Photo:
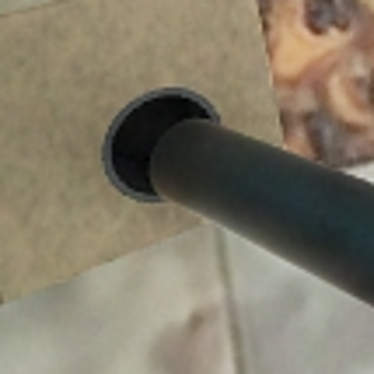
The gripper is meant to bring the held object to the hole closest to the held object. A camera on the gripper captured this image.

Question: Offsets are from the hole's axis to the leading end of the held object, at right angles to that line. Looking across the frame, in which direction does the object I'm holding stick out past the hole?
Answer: To the right.

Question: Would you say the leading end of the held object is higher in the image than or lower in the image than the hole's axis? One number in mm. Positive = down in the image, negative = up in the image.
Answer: +2.4

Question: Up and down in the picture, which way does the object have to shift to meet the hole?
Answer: Up

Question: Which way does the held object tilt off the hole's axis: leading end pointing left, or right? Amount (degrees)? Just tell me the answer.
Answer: Left, 16°

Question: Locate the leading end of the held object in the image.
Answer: (188, 159)

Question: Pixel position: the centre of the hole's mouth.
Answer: (164, 144)

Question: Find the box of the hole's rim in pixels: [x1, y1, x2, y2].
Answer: [110, 94, 215, 195]

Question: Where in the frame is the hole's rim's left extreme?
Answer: (110, 154)

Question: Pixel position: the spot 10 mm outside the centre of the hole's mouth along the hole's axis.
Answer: (174, 158)

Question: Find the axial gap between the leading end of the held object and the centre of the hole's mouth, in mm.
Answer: 5.2 mm

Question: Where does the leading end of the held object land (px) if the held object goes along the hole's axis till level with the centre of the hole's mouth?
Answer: (182, 152)
